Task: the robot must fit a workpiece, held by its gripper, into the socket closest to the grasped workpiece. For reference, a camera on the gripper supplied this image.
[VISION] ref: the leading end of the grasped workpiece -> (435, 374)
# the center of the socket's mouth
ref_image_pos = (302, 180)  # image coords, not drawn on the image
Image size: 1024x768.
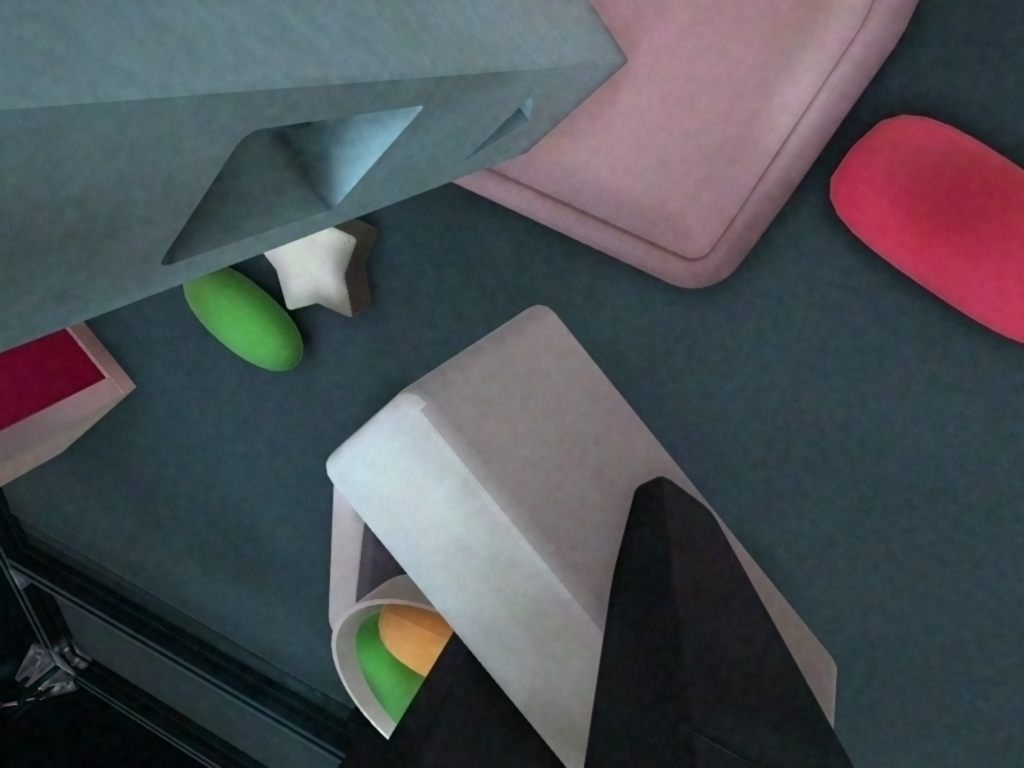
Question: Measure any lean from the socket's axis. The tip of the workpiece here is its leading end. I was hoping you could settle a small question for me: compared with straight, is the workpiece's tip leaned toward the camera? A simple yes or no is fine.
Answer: No
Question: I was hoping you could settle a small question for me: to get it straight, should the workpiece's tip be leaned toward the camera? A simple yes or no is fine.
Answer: Yes
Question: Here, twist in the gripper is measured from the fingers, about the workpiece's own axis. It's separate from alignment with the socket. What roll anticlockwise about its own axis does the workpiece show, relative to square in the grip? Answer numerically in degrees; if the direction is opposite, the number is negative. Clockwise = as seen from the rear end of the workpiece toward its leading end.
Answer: -1
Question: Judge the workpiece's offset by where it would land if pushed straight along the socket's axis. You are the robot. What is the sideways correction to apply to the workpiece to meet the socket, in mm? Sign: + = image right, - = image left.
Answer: +2.0 mm
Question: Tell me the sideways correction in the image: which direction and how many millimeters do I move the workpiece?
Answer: Right, 2.0 mm
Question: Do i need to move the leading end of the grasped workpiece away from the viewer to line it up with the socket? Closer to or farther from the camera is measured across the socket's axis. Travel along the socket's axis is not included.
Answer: No
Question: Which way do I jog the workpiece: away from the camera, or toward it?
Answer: toward
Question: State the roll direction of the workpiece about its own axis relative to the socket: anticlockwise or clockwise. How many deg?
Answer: 3 deg anticlockwise
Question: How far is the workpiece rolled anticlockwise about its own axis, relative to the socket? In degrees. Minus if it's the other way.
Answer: 3
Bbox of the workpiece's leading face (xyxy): [311, 293, 540, 468]
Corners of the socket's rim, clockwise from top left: (247, 130), (428, 104), (334, 208), (151, 270)
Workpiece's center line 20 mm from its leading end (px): (525, 487)
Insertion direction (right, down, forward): [-0.60, -0.79, -0.15]
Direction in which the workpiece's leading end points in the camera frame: [-0.62, -0.78, -0.02]
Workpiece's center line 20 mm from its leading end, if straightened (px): (522, 485)
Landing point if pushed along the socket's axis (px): (290, 190)
